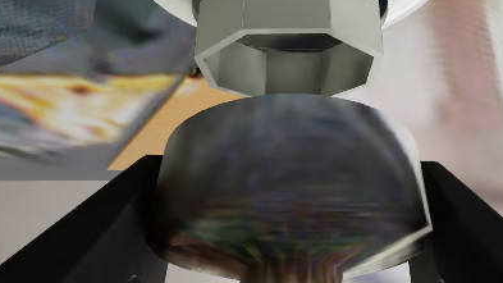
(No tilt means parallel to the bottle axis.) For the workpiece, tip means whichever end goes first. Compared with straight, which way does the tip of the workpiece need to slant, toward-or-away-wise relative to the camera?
Toward the camera
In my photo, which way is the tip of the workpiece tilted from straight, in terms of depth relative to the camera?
Away from the camera
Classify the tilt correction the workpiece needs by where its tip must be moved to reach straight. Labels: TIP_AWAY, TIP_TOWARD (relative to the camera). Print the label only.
TIP_TOWARD
